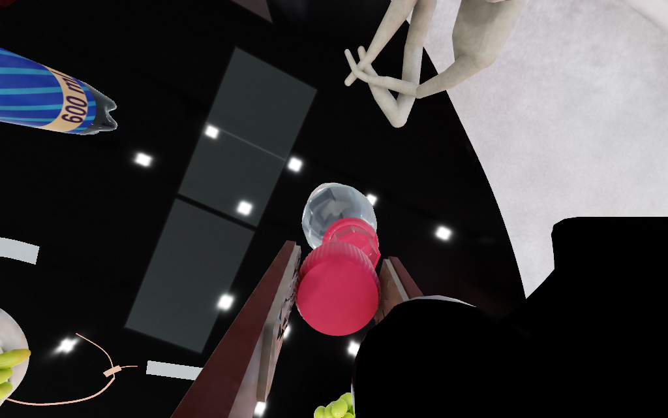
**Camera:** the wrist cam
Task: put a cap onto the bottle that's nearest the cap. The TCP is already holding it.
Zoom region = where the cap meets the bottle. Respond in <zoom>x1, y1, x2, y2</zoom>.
<zoom>290, 180, 460, 350</zoom>
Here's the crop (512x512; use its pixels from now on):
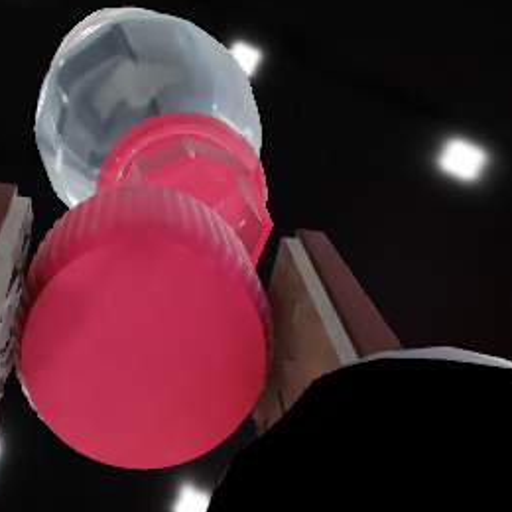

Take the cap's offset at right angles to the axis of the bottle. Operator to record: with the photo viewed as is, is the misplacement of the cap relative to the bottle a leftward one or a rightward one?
Leftward

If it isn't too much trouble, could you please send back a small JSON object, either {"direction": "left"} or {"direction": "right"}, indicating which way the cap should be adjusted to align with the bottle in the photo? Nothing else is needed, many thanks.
{"direction": "right"}

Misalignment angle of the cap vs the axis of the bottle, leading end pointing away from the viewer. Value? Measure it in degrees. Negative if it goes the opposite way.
1.6
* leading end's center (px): x=141, y=294
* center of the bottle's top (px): x=196, y=227
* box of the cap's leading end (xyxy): [28, 184, 254, 399]
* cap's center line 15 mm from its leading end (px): x=143, y=352
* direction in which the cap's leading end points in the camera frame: [0.00, -0.13, 0.99]
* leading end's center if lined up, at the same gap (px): x=218, y=273
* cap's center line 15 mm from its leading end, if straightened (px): x=152, y=353
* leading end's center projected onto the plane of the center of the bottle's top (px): x=131, y=245
